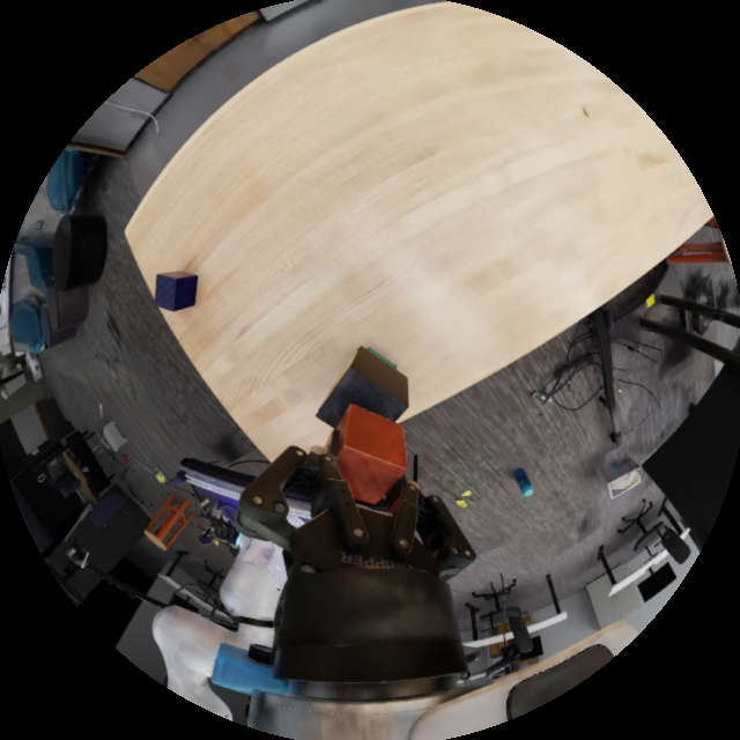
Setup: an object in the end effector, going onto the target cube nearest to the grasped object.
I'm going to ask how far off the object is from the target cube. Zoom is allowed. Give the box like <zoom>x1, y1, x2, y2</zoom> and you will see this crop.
<zoom>270, 330, 480, 540</zoom>
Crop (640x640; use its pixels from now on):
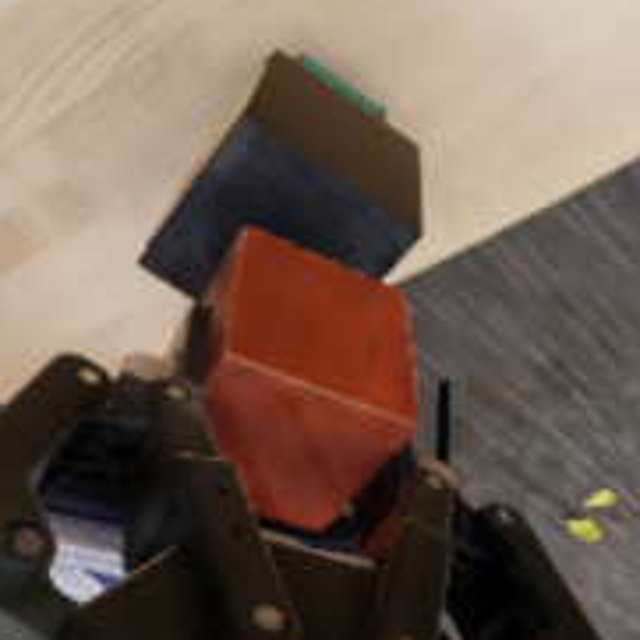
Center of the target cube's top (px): [273, 251]
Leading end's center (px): [288, 319]
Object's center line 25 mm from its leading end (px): [283, 380]
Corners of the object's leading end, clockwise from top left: [244, 221], [407, 290], [324, 400], [176, 344]
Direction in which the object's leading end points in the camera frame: [0.03, -0.43, 0.90]
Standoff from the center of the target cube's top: 25.5 mm
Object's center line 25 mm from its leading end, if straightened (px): [275, 374]
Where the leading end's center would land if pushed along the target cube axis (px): [298, 272]
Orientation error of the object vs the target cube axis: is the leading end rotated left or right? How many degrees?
5.6 degrees left
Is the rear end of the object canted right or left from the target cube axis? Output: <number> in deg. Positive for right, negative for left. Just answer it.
5.6
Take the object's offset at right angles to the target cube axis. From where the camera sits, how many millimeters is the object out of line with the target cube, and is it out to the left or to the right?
9.1 mm, to the right
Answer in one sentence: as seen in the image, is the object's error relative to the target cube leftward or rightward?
Its error is rightward.
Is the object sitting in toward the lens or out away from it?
out
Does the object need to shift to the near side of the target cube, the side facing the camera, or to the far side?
near
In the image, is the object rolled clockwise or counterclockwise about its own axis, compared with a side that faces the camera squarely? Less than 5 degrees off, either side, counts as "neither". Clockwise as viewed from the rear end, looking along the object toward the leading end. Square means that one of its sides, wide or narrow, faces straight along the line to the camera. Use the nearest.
Clockwise
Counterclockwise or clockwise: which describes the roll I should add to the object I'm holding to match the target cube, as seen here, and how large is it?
Clockwise, 7.5°.
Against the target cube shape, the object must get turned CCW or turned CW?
CW
